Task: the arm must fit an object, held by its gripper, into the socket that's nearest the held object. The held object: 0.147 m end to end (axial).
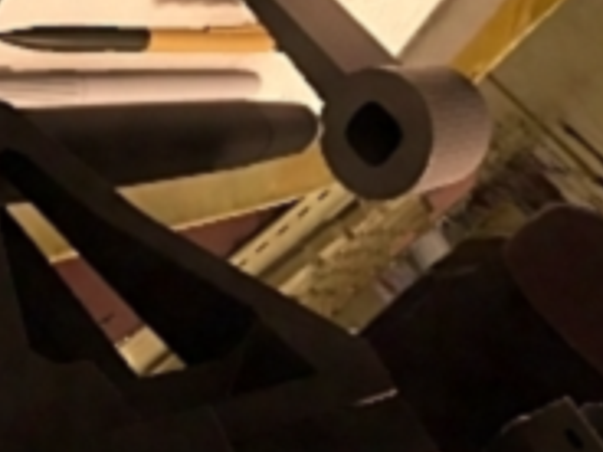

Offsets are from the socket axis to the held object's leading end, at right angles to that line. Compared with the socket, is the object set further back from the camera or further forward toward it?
Further back
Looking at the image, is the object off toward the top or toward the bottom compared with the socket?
It's off toward the top of the image.
